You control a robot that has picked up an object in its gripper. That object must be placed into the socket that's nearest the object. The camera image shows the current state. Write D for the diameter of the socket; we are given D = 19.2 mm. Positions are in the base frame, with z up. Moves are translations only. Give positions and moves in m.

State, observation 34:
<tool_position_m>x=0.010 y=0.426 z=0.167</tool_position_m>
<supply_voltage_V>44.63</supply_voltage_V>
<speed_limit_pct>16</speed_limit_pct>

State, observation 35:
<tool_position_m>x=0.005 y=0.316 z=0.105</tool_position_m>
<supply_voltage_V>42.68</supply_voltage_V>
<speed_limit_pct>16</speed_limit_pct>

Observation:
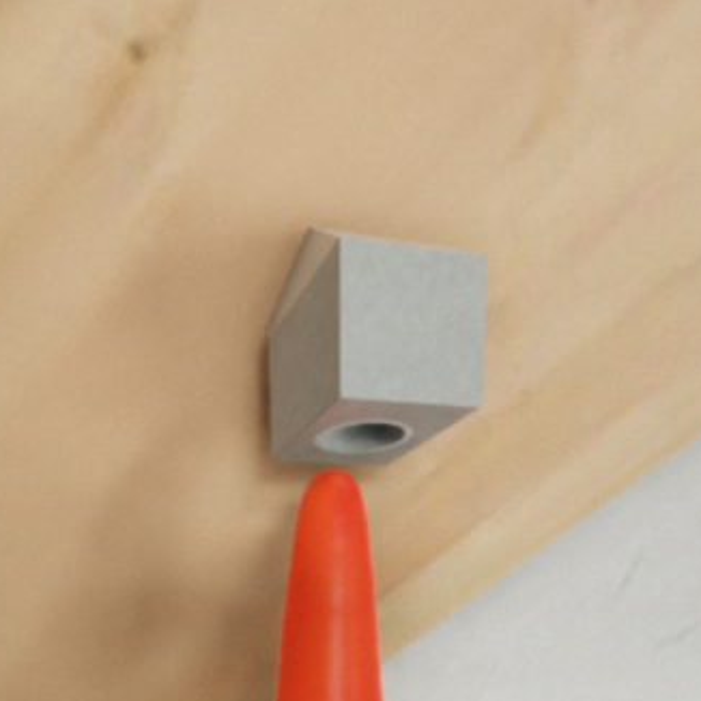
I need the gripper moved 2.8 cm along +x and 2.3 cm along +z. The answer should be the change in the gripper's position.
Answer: x=0.028 y=0.000 z=0.023
